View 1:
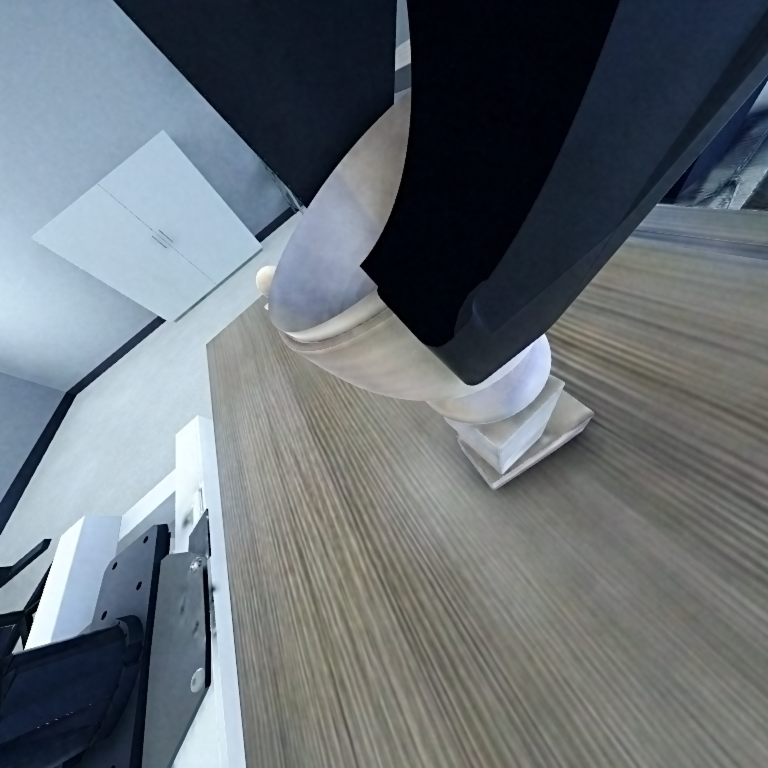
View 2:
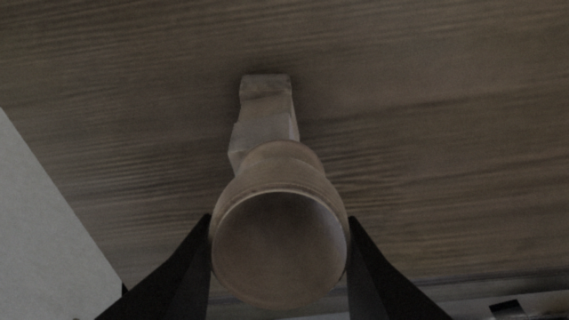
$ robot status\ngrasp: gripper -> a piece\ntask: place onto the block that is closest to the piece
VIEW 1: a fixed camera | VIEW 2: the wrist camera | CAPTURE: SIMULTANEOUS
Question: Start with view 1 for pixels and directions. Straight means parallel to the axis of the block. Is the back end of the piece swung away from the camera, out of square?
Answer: No
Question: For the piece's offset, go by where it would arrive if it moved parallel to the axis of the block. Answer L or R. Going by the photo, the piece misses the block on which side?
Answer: L
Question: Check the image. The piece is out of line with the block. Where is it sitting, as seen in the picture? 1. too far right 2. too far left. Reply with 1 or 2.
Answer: 2
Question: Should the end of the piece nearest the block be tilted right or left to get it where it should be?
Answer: left
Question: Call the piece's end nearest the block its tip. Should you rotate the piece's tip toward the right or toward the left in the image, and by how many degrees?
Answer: Toward the left, 12°
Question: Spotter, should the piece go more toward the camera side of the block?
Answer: Yes
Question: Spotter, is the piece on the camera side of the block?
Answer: No
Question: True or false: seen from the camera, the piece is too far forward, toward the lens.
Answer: False
